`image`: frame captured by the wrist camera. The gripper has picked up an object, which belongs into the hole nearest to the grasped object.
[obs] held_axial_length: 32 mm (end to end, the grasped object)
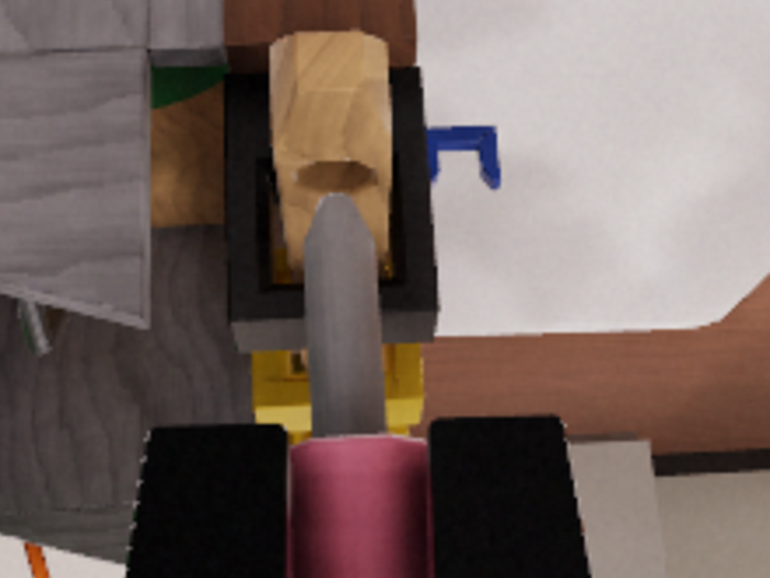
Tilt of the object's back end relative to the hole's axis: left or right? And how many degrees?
0.5° right
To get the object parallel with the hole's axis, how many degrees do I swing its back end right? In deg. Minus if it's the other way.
-0.5
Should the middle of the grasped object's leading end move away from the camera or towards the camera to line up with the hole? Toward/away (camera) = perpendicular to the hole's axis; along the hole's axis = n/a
Away
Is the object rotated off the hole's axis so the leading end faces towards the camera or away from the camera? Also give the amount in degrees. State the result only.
1.1° away
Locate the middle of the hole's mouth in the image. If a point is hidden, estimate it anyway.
(334, 178)
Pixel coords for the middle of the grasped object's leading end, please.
(335, 196)
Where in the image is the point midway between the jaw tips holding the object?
(356, 477)
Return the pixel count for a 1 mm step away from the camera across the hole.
5.2
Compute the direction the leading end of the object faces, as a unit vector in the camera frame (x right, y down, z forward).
[-0.09, -0.92, 0.38]
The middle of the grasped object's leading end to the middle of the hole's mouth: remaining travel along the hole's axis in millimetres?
5.4 mm
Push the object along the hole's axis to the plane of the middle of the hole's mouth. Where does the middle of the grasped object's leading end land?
(332, 129)
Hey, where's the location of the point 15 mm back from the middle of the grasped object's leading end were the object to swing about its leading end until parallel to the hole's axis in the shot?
(345, 400)
